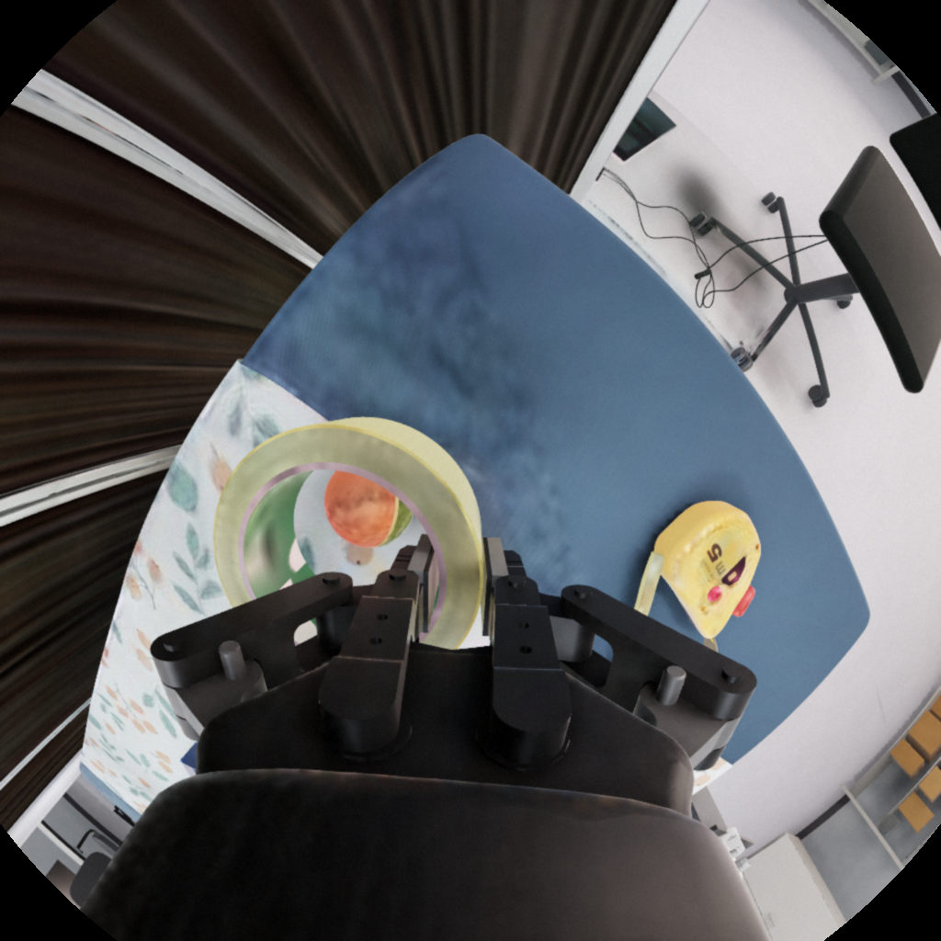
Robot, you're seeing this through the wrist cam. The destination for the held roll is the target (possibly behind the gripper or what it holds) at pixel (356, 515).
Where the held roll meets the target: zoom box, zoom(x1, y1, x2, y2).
zoom(200, 290, 530, 620)
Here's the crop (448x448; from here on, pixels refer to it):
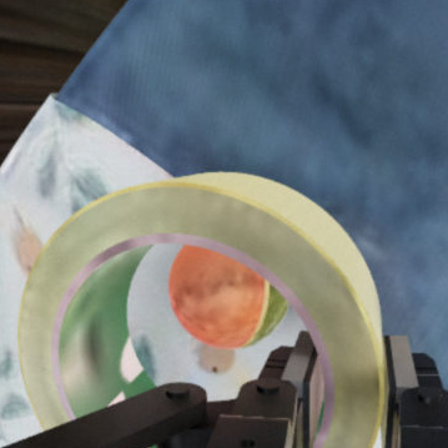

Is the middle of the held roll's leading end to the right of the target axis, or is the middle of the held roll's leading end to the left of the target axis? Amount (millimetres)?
7.9 mm right

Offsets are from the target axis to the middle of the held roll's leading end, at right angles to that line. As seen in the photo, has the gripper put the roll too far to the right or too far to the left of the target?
It has put it too far to the right.

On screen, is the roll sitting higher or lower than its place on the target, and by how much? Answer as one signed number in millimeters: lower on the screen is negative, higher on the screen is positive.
-4.2 mm
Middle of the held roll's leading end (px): (226, 327)
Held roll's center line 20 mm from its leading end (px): (210, 348)
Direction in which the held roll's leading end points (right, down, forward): [0.01, -0.18, 0.98]
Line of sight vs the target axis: 25°
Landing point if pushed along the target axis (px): (234, 317)
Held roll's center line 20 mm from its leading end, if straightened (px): (210, 350)
